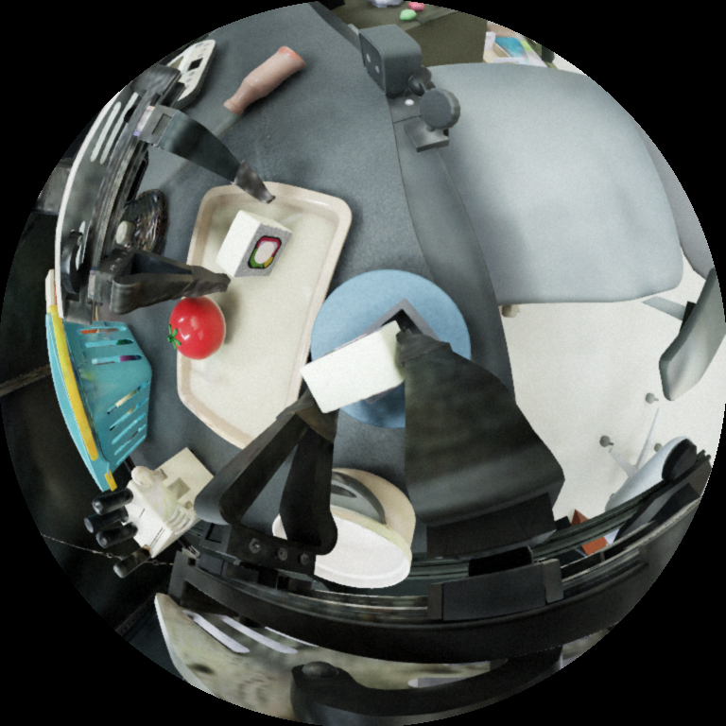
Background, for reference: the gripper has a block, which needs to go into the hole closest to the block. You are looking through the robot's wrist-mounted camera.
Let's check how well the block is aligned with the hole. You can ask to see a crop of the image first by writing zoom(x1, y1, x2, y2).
zoom(280, 230, 490, 440)
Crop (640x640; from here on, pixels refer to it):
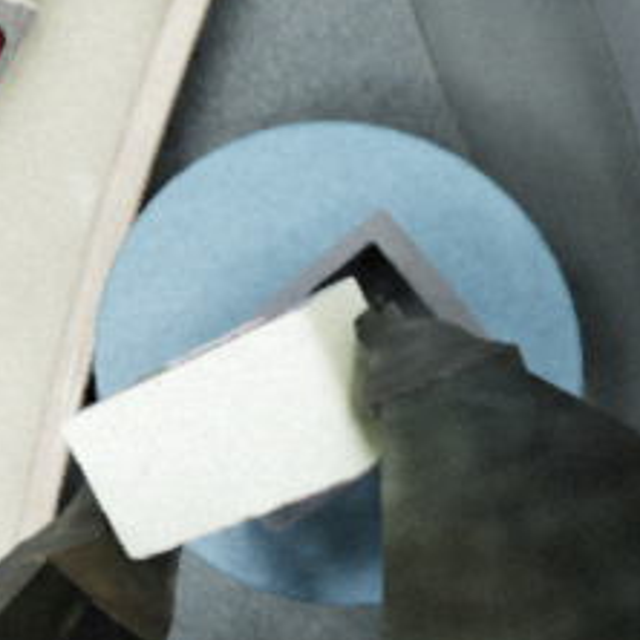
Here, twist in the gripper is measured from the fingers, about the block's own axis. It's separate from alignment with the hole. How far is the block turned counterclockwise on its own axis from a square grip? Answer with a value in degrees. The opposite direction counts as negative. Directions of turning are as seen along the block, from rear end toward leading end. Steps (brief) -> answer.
Across its leading end, its midline runs from (252, 321) to (310, 438)
Square in the fingers, that would run from (251, 321) to (311, 438)
So it's rolled about 1° clockwise
Answer: -1
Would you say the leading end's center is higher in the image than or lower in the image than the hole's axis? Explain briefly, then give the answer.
Leading end at (281, 380), hole at (324, 381)
Gap along the axis ≈ 6.4 mm
Pushed straight in, it lands at (290, 371)
Its miss has a component of 8.0 px up in the image
Scale that way ≈ 5.77 px/mm
Offset = 8.0 / 5.77 = 1.4 mm
Answer: Higher
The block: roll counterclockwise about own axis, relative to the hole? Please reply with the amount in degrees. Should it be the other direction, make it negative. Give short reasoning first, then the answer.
Across its leading end, its midline runs from (252, 321) to (310, 438)
Matched to the hole, that would run from (239, 329) to (323, 430)
So it's rolled about 15° clockwise
Answer: -15
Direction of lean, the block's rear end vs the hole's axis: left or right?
Left
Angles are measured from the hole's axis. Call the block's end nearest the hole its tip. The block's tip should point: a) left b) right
a
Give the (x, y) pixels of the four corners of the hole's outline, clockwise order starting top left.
(184, 396), (369, 236), (476, 366), (283, 512)
